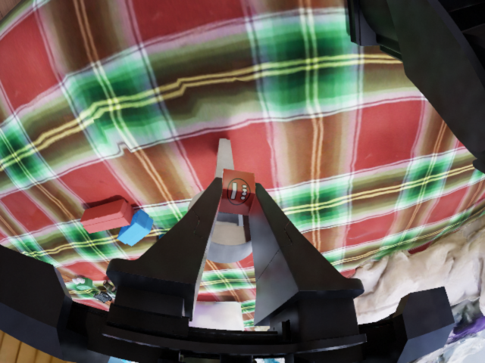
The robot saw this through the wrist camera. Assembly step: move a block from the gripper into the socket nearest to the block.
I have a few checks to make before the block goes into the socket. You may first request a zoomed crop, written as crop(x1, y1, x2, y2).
crop(190, 150, 290, 250)
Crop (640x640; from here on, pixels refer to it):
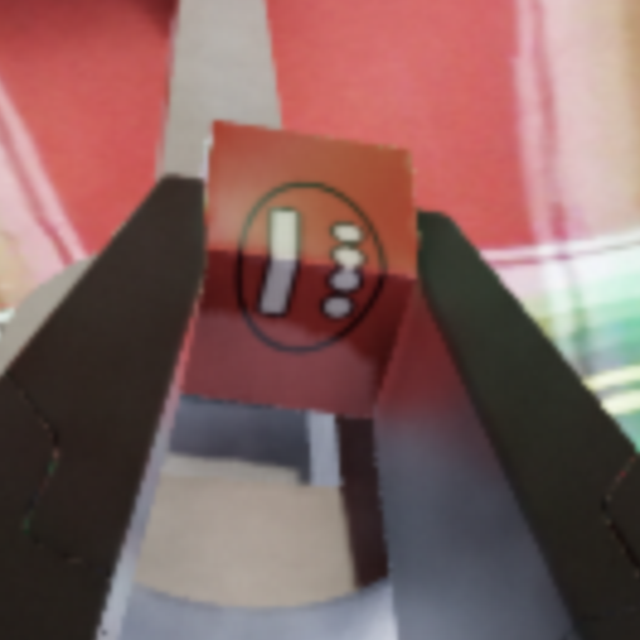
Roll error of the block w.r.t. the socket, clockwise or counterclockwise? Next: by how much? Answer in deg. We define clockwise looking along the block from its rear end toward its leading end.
3° clockwise
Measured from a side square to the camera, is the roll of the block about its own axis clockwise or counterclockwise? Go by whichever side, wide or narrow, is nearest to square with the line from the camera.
Counterclockwise
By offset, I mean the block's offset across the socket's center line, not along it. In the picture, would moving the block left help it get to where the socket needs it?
Yes
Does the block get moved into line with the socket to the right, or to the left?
left
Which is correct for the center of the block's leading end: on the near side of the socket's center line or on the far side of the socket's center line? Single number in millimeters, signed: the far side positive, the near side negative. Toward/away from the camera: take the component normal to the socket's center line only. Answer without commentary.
4.1
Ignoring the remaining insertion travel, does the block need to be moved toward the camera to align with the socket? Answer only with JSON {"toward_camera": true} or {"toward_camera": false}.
{"toward_camera": true}
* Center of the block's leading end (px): x=275, y=339
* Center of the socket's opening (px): x=234, y=402
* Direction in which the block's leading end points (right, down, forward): [-0.20, 0.75, 0.63]
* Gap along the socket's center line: 5.0 mm
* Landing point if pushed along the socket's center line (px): x=266, y=376
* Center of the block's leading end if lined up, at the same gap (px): x=242, y=365
